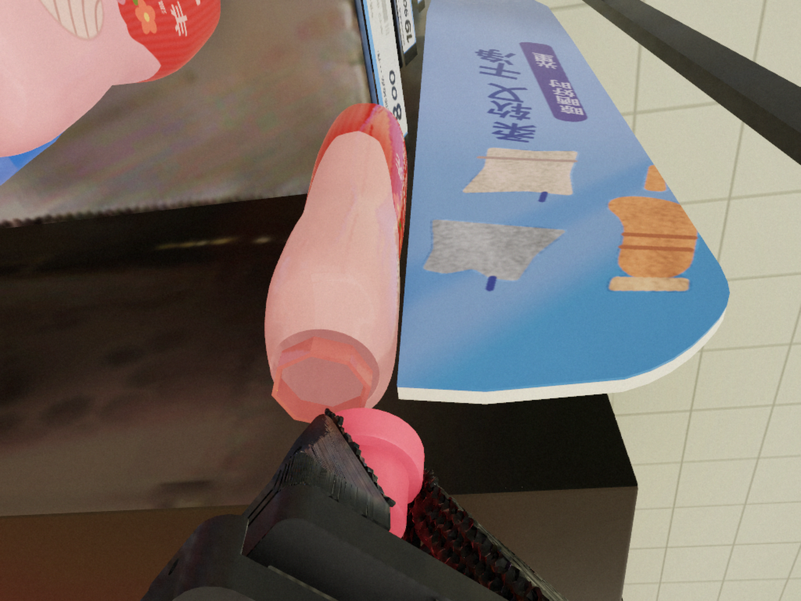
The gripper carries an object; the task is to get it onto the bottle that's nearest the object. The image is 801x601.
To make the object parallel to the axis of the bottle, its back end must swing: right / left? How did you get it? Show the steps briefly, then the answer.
Leading end at (366, 453)
10 mm back along its center line: (362, 477)
If it were straight, that would be at (363, 479)
The difference has a component of 0.9 px left
At about 3.34 px/mm, that's 0.9 / 3.34 = 0.3 mm
Its back end leans asin(0.3 / 10) = 2° that way, so its leading end points right
Answer: right
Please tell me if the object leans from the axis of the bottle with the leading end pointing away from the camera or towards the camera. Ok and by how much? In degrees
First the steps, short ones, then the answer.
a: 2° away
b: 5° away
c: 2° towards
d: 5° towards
Leading end at (366, 453)
10 mm back along its center line: (362, 477)
If it were straight, that would be at (363, 479)
The difference has a component of 1.9 px towards the camera
At about 2.19 px/mm, that's 1.9 / 2.19 = 0.9 mm
Its back end leans asin(0.9 / 10) = 5° that way, so its leading end points away from the camera
Answer: b
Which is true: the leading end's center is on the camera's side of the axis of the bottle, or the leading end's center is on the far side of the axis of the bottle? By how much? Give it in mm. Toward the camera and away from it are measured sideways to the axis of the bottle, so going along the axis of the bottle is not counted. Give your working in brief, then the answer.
Leading end at (366, 453), bottle at (320, 392)
Gap along the axis ≈ 5.9 mm
Pushed straight on, it lands at (367, 439)
Its miss has a component of 38.7 px away from the camera
Scale that way ≈ 2.27 px/mm
Offset = 38.7 / 2.27 = 17.0 mm
Answer: far side, 17.0 mm
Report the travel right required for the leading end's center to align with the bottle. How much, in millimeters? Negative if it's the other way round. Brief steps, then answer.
Leading end at (366, 453), bottle at (320, 392)
Gap along the axis ≈ 5.9 mm
Pushed straight on, it lands at (367, 439)
Its miss has a component of 54.5 px right
Scale that way ≈ 3.21 px/mm
Offset = 54.5 / 3.21 = 17.0 mm
Answer: -17.0
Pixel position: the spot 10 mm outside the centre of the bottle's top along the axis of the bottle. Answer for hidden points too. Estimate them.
(315, 416)
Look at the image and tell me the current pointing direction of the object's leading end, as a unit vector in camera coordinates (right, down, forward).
[0.06, -0.49, 0.87]
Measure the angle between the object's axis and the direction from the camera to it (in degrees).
44°
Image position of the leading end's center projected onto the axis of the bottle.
(317, 406)
